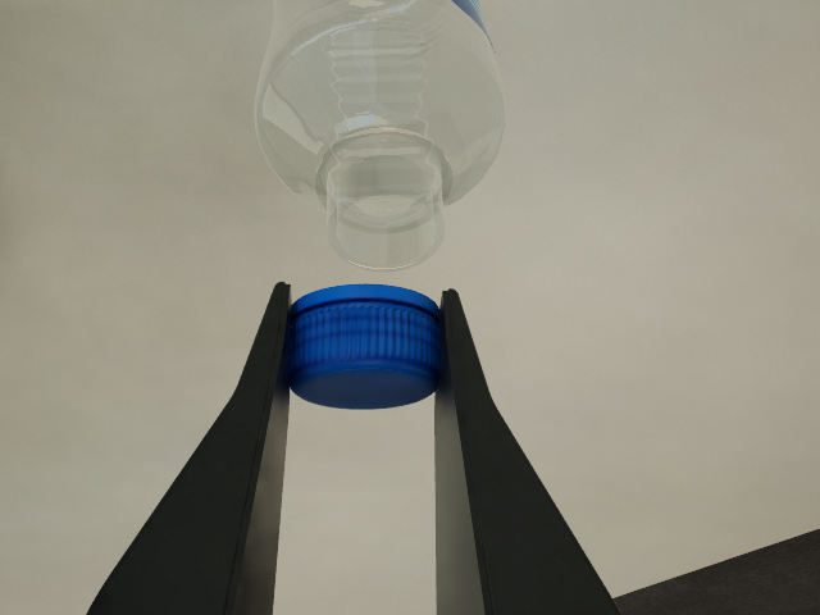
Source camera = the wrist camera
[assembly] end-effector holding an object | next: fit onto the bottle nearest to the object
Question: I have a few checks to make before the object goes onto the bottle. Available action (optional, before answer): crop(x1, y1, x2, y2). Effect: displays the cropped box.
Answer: crop(200, 50, 550, 400)
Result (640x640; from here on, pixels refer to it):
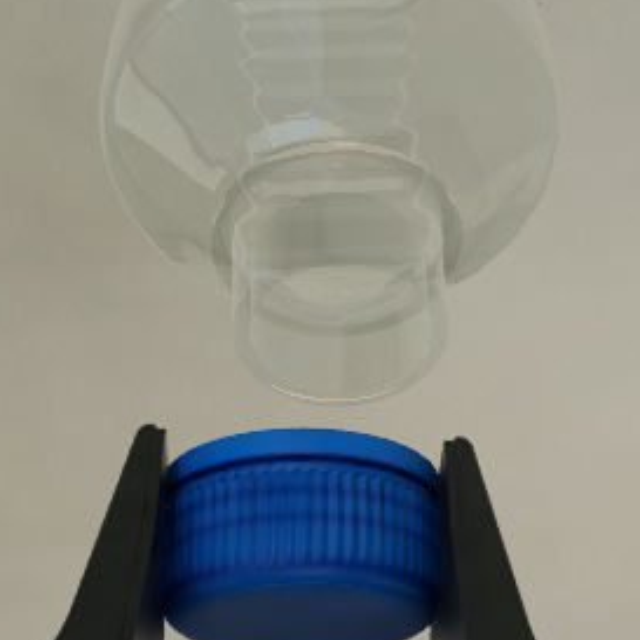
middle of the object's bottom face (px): [301, 484]
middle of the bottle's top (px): [340, 334]
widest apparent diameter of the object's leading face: 278 px
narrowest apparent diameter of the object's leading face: 107 px
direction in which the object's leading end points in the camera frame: [-0.03, -0.92, 0.39]
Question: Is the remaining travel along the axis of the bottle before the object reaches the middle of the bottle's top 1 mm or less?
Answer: no
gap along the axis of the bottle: 20.8 mm
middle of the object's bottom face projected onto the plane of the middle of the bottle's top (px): [299, 355]
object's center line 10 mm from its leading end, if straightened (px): [302, 554]
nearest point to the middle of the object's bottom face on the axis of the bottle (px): [346, 463]
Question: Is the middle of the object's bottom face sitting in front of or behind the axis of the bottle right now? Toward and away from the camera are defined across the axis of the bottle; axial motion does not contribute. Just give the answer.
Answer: behind
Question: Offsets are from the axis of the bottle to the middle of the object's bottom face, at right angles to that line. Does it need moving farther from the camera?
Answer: No.
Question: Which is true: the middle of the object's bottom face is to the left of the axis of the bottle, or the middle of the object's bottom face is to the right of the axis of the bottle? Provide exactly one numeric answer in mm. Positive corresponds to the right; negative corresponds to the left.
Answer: -5.2
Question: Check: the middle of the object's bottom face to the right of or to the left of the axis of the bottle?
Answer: left
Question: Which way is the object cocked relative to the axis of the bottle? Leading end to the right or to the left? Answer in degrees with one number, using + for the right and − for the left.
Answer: 0.9
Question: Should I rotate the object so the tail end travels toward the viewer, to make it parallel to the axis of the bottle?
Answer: yes
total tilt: 17.4°
